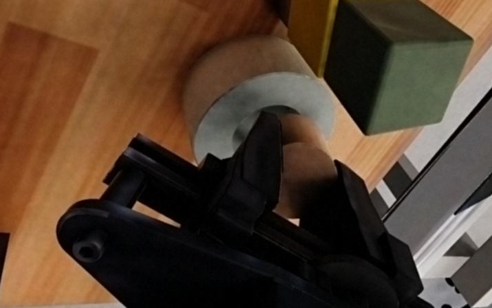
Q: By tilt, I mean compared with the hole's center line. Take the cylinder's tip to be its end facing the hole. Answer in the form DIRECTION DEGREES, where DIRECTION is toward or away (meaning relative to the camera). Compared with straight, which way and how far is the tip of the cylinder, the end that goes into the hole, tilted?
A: away 24
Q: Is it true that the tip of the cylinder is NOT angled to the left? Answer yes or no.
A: yes
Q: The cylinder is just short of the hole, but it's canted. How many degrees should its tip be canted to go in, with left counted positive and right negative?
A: +8°
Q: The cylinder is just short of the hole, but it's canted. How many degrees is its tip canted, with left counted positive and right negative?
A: -8°
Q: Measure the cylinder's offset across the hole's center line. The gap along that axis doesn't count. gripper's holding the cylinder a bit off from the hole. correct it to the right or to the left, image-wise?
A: to the left
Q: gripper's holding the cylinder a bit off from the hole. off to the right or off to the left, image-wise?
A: to the right
